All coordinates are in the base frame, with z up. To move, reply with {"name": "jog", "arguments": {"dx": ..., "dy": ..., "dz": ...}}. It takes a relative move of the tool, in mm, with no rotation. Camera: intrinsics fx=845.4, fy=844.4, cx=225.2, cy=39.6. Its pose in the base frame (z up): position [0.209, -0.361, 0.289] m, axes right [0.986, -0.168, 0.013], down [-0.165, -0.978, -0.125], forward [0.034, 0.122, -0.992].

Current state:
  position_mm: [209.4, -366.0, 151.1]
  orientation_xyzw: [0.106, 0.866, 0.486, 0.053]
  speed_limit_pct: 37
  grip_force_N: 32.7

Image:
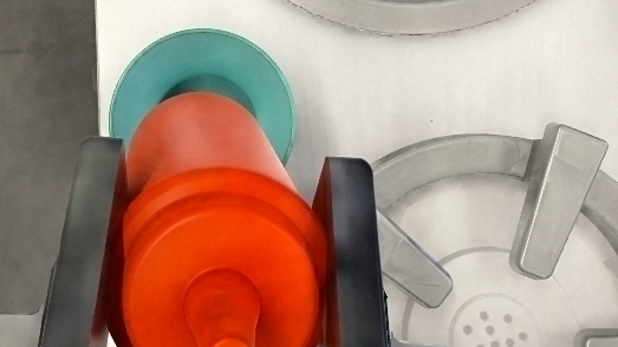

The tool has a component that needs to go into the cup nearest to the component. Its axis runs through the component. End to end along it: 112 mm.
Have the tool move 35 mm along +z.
{"name": "jog", "arguments": {"dx": 0.0, "dy": 0.0, "dz": 35.0}}
